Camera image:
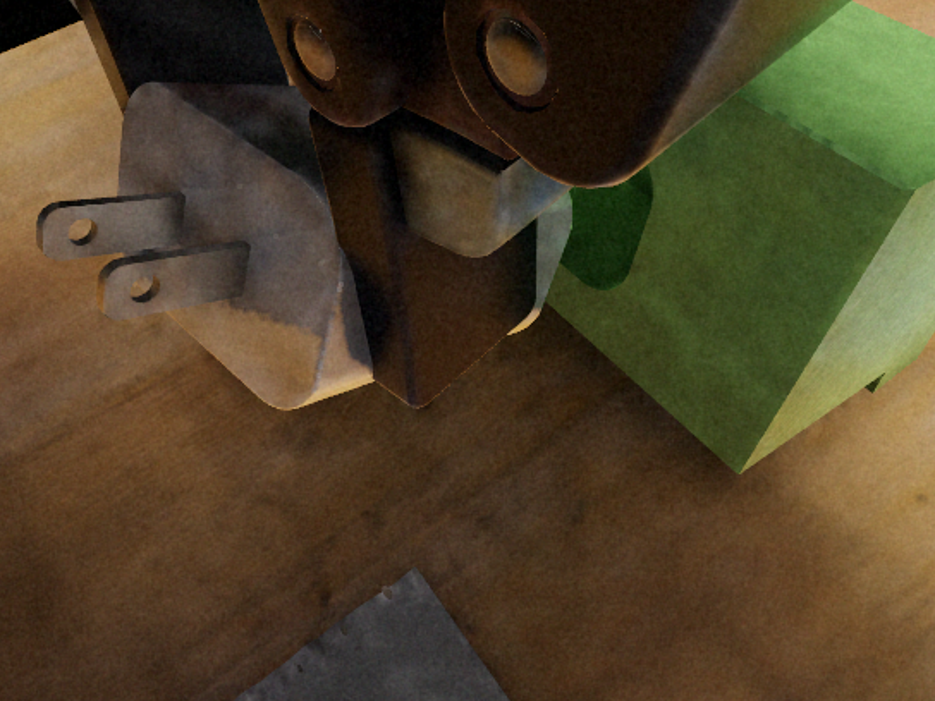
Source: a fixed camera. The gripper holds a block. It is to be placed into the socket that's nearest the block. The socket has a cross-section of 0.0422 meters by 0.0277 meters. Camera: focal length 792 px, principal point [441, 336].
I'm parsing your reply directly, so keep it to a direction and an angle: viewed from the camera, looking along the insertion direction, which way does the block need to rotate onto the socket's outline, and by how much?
clockwise 5°
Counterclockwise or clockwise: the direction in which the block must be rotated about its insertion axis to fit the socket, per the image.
clockwise
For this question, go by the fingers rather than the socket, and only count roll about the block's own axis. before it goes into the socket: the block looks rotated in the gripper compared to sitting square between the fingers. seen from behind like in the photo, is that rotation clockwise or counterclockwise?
clockwise
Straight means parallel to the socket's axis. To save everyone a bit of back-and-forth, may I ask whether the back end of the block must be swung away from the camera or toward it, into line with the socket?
Away
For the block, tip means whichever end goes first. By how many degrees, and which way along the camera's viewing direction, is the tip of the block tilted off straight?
17° away from the camera
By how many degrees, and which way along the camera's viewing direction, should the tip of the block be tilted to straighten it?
17° toward the camera
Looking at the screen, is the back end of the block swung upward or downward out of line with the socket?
upward
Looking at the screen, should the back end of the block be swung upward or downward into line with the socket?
downward
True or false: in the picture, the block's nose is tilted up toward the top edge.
False
